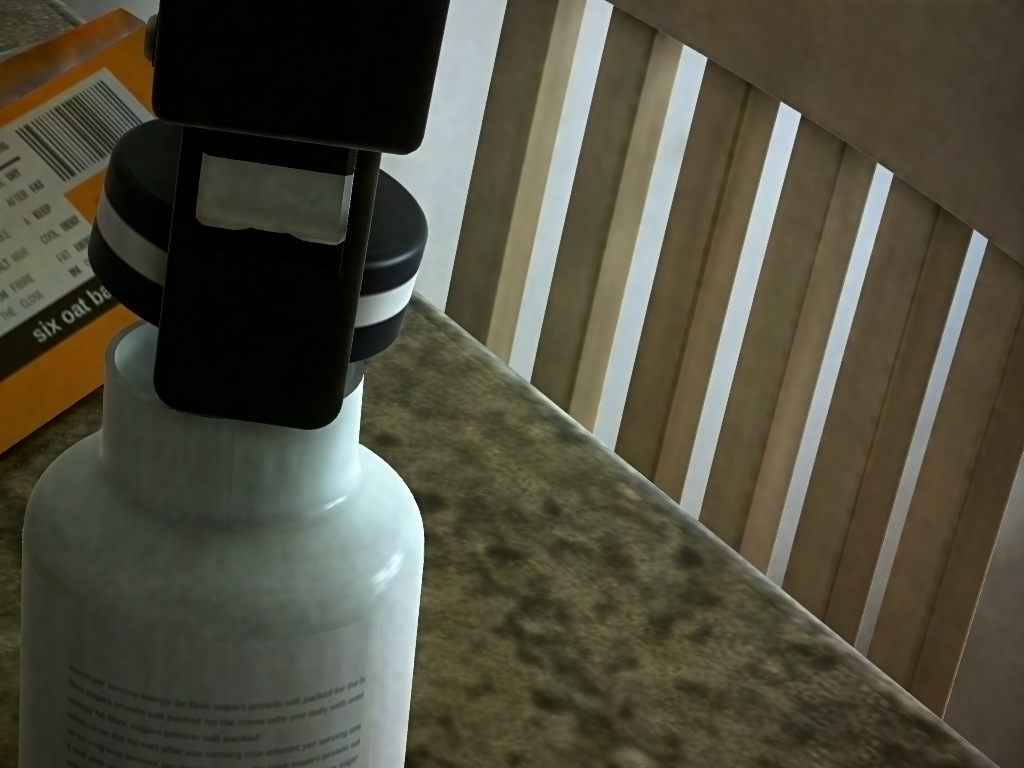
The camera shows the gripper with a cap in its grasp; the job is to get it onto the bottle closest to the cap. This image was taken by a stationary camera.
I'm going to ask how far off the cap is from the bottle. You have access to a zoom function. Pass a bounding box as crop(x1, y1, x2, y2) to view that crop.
crop(0, 110, 470, 580)
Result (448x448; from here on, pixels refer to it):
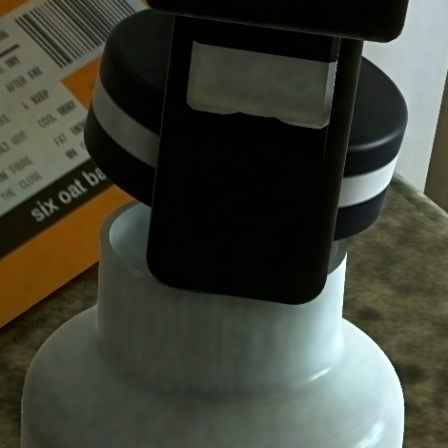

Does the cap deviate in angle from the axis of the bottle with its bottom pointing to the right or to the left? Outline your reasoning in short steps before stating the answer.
Bottom at [234, 168]
10 mm back along its center line: [252, 100]
If it were straight, that would be at [238, 97]
The difference has a component of 14.7 px to the right
At about 7.85 px/mm, that's 14.7 / 7.85 = 1.9 mm
Its back end leans asin(1.9 / 10) = 11° that way, so its bottom points to the left
Answer: left

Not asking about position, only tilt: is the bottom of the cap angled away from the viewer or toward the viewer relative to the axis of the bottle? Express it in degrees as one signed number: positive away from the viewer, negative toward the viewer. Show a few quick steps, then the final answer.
If it were straight, the cap would be seen about 66° from end-on
It's seen about 65° from end-on
Its back end leans 66 - 65 = 1° toward the viewer, so its bottom points away from the viewer
Answer: 1

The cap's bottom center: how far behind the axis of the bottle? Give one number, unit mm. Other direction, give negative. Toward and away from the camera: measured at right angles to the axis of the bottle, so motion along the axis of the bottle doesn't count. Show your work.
Bottom at [234, 168], bottle at [224, 239]
Gap along the axis ≈ 6.6 mm
Pushed straight on, it lands at [231, 214]
Its miss has a component of 24.7 px away from the viewer
Scale that way ≈ 3.34 px/mm
Offset = 24.7 / 3.34 = 7.4 mm
Answer: 7.4

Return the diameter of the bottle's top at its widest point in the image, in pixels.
246 px

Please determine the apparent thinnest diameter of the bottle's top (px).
107 px

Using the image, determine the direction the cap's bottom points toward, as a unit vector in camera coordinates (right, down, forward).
[-0.28, 0.86, 0.43]

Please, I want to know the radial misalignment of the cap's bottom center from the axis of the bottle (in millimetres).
7.4 mm
